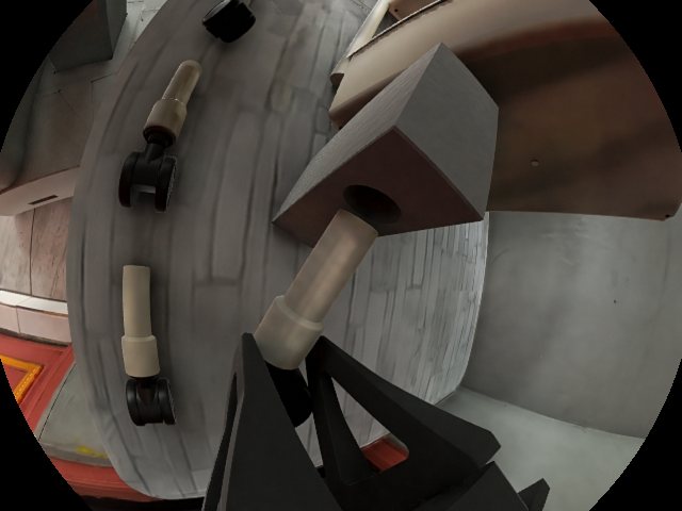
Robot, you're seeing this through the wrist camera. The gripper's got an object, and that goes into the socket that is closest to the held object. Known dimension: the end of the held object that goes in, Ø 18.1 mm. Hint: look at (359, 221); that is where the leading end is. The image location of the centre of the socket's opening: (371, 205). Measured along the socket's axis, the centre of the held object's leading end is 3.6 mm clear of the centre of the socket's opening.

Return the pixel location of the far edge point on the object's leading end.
(358, 224)
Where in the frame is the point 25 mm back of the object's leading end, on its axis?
(319, 283)
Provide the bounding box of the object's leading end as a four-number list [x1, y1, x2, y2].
[339, 208, 378, 233]
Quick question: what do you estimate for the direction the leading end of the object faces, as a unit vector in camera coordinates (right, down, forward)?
[0.54, -0.84, -0.04]
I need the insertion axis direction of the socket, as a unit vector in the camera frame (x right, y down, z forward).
[0.44, -0.87, 0.24]
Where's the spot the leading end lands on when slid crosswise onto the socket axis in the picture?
(367, 214)
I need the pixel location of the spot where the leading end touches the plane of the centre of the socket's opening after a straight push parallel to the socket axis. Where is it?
(363, 212)
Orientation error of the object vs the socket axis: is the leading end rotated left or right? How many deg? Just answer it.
6.2 degrees right
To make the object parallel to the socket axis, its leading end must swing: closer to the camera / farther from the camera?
Farther
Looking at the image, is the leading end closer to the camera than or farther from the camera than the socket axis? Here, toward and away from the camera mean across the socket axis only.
Farther
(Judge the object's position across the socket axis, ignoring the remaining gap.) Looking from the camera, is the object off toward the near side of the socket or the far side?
Far side
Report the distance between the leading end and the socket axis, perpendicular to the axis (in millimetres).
7.5
